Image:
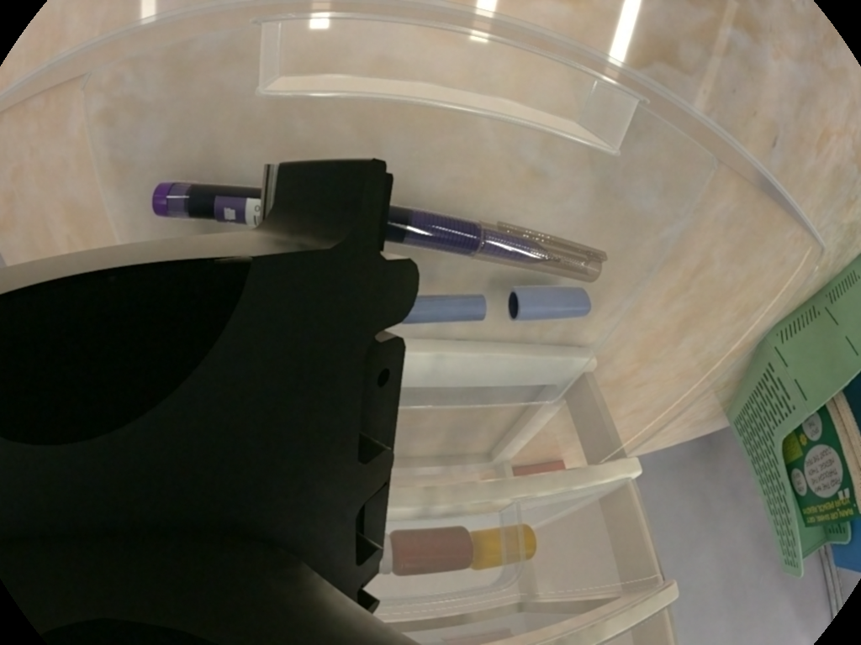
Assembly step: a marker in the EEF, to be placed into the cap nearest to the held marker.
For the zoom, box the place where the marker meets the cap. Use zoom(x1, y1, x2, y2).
zoom(410, 220, 600, 410)
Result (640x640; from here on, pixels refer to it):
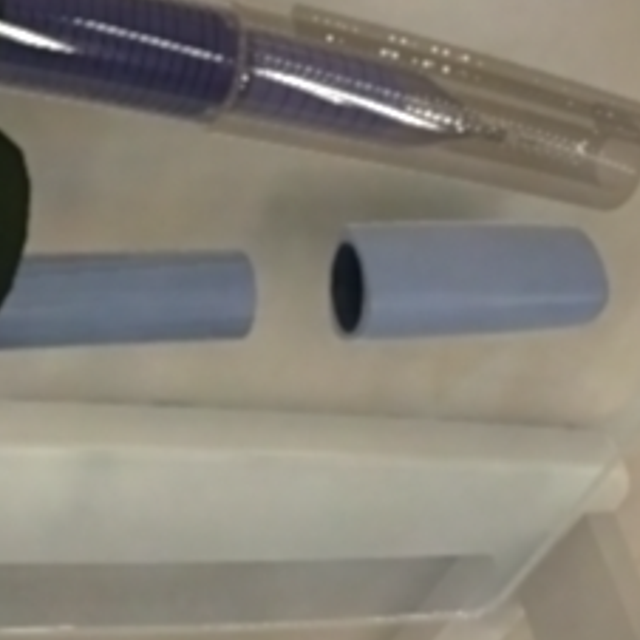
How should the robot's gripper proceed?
Swing the marker's back end 7 degrees away from the camera, pivoting on its leading end. Shift the marker 4.8 mm away from the camera. Then guide it straight in.
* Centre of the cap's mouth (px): (346, 287)
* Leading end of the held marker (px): (238, 294)
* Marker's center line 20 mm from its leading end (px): (42, 300)
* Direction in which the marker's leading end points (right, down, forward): [0.97, -0.04, 0.25]
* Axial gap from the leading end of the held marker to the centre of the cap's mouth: 13.5 mm
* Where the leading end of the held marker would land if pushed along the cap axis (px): (363, 289)
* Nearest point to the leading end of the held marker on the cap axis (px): (225, 292)
